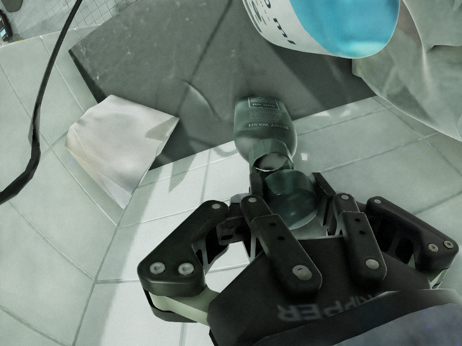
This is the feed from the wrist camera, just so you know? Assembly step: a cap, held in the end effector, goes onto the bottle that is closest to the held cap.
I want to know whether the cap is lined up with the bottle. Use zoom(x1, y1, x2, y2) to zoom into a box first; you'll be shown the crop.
zoom(230, 120, 340, 230)
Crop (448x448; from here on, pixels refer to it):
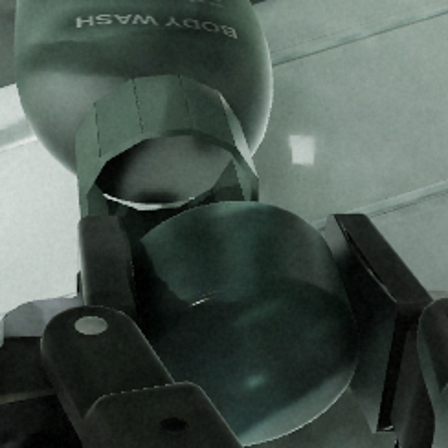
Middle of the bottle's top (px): (169,206)

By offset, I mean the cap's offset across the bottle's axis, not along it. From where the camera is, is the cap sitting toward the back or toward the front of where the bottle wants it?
back
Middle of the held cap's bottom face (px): (224,281)
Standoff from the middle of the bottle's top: 14 mm

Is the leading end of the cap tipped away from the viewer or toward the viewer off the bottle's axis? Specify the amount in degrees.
Away, 1°
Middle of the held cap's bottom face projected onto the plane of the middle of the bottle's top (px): (212,230)

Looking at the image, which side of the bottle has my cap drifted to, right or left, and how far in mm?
Right, 7 mm

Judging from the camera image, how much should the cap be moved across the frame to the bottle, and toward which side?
7 mm toward the left

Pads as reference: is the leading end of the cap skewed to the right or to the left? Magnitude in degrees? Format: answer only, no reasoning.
0°
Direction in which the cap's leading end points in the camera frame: [0.02, -0.57, 0.82]
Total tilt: 1°
